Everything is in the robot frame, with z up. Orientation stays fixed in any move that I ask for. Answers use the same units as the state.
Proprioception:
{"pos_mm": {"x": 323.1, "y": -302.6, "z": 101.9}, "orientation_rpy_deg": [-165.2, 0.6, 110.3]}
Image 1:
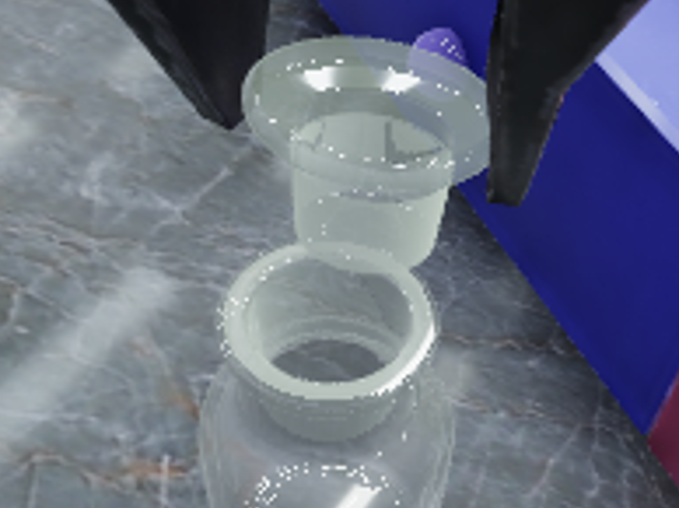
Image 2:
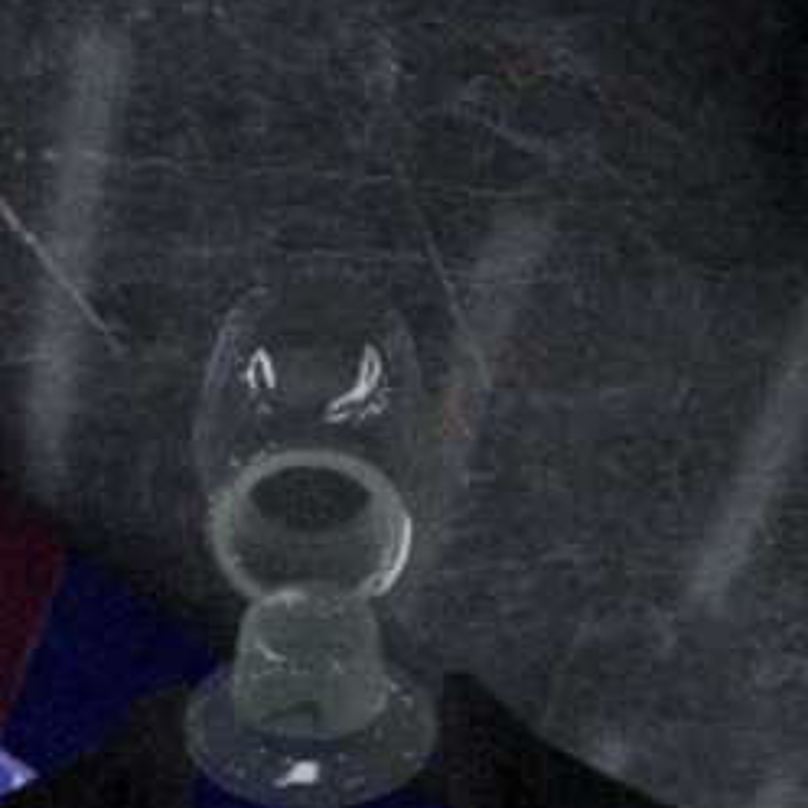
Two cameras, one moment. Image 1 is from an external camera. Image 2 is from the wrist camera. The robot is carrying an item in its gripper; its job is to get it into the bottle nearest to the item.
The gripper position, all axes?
{"x": 323.1, "y": -302.6, "z": 101.9}
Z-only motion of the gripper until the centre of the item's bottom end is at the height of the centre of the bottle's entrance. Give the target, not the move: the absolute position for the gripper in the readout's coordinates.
{"x": 323.1, "y": -302.6, "z": 97.7}
